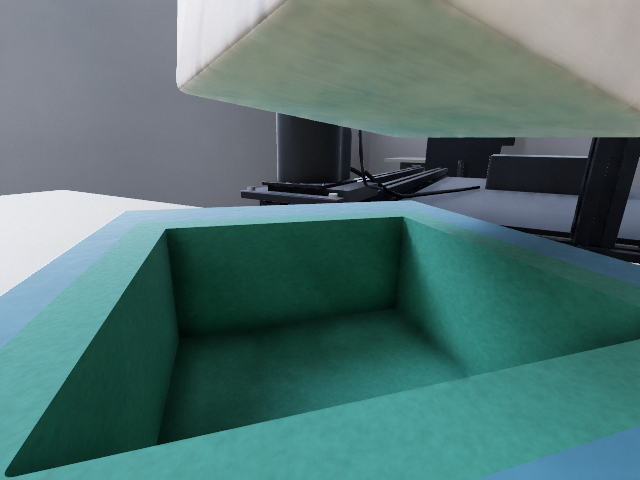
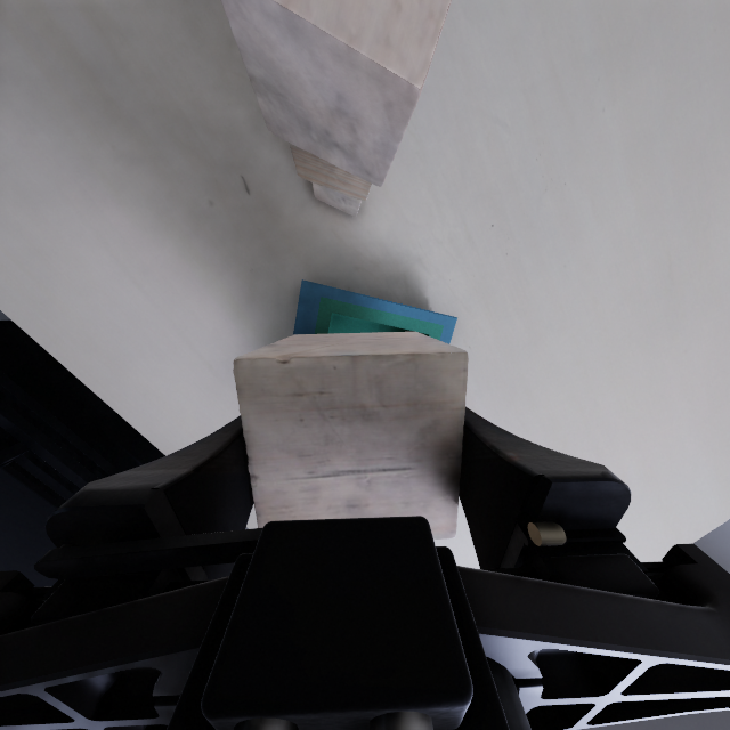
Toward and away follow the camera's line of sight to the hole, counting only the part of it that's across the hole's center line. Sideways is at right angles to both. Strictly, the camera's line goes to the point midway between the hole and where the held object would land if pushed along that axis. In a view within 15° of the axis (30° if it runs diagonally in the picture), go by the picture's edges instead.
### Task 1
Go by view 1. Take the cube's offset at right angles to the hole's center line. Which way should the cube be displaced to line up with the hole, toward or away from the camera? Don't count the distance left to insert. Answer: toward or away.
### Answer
toward

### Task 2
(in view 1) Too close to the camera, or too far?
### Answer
Too far.

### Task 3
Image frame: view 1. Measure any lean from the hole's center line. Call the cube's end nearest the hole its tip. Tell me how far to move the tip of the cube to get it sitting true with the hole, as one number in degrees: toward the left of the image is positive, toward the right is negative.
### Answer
-6°

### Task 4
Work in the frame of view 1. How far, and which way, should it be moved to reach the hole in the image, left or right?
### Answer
10.4 mm left

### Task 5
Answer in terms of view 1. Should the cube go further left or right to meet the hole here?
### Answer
left

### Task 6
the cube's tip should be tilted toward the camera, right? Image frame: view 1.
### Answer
no

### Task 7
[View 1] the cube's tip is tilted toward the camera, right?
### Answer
yes

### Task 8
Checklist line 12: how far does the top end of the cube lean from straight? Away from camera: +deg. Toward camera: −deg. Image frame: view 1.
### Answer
4°
